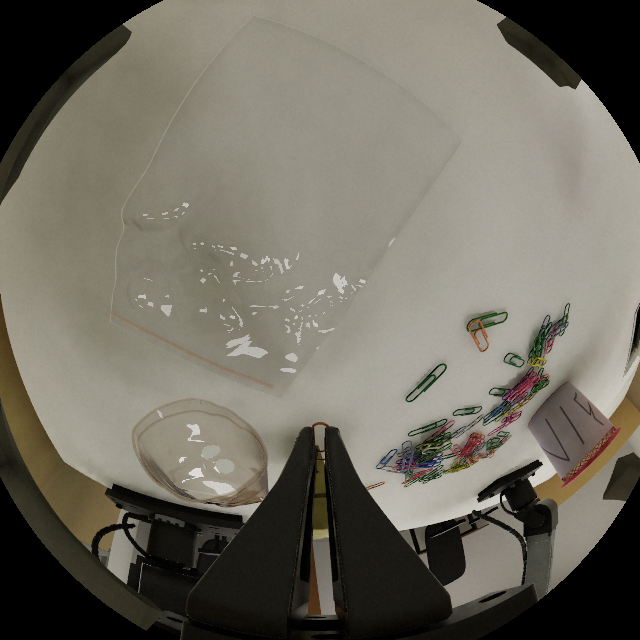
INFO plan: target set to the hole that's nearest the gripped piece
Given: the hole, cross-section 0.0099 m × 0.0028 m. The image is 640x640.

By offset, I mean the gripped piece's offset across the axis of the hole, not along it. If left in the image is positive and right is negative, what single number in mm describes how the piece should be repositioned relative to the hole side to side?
-3.5 mm
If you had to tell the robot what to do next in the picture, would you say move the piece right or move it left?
I'd say move it right.
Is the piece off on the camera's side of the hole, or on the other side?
the other side
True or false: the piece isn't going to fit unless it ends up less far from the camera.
True
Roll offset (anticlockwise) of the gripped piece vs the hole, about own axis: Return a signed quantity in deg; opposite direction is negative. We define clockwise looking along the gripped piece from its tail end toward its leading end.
-10
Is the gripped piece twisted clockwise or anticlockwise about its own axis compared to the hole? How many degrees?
clockwise, 10°
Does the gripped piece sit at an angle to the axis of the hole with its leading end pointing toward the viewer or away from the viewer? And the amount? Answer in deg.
away, 2°
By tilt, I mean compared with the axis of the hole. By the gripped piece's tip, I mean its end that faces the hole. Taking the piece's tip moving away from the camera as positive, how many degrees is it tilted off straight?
2°
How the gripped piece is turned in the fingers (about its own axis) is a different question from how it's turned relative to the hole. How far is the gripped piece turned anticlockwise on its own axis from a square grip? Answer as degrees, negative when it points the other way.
-4
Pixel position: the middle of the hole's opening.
(317, 495)
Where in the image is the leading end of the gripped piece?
(320, 460)
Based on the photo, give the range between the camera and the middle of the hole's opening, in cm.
15.0 cm
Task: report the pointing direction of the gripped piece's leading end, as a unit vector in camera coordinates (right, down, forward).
[0.01, 0.87, 0.49]
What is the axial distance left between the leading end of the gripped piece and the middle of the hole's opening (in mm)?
33.6 mm
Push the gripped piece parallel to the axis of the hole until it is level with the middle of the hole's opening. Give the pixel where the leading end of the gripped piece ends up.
(313, 486)
